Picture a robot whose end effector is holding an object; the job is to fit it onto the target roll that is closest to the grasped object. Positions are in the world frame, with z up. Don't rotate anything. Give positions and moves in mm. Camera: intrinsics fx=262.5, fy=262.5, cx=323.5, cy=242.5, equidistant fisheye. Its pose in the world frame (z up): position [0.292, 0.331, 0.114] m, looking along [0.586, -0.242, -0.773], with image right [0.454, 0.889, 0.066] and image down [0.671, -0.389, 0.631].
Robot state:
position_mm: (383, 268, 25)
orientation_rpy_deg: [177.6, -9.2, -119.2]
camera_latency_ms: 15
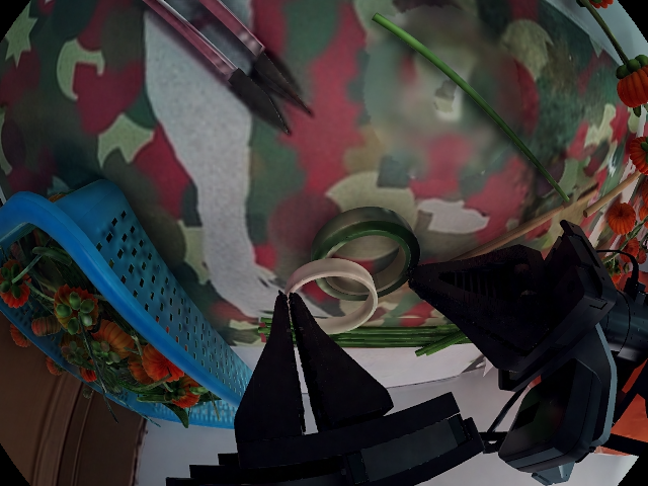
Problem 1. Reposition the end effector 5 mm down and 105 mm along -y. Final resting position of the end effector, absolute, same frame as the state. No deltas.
(383, 163, 20)
